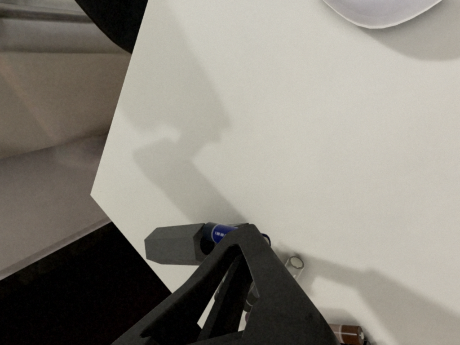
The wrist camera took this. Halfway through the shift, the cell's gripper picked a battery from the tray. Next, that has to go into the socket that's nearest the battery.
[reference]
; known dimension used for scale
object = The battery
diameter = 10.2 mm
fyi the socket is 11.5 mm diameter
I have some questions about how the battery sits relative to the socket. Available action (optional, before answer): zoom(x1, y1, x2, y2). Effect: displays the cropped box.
zoom(160, 180, 260, 280)
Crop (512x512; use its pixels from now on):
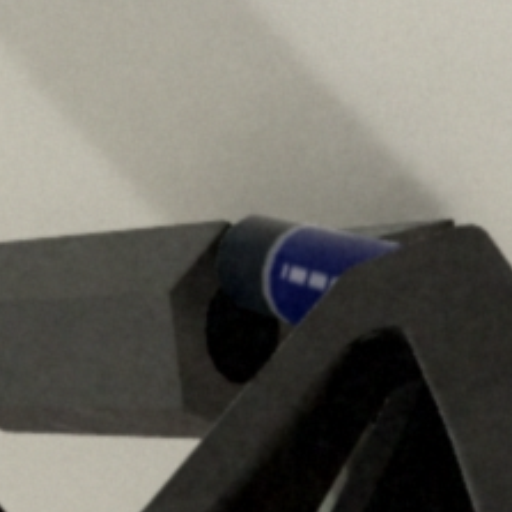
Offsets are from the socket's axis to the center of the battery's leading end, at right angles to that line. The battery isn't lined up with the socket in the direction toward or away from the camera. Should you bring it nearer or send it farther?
Farther
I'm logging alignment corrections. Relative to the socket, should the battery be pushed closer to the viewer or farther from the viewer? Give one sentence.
It should be pushed farther from the viewer.
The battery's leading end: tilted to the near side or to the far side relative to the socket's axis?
Far side
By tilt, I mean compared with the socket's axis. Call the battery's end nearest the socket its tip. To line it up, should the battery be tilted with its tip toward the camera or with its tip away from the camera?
Tilt it 14° with its tip toward the camera.
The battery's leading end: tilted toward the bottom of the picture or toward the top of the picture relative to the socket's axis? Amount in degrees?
11° up
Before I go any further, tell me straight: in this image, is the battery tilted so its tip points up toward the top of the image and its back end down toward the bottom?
Yes
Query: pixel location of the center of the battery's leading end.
[250, 258]
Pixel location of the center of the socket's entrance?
[243, 329]
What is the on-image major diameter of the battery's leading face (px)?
97
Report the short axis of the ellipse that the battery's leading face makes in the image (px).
78
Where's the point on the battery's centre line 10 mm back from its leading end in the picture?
[301, 273]
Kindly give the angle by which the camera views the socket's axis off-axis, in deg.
46
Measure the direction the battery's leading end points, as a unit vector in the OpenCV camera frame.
[-0.59, 0.02, 0.81]
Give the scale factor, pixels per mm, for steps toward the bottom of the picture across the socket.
9.3
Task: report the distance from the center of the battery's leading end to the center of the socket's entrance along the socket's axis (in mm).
3.2
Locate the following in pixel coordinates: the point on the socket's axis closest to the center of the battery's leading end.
[264, 328]
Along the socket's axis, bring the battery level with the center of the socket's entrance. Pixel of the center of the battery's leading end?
[230, 260]
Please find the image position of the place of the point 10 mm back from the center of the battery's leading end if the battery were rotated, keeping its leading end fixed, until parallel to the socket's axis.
[319, 253]
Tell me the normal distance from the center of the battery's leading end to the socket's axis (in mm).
7.7
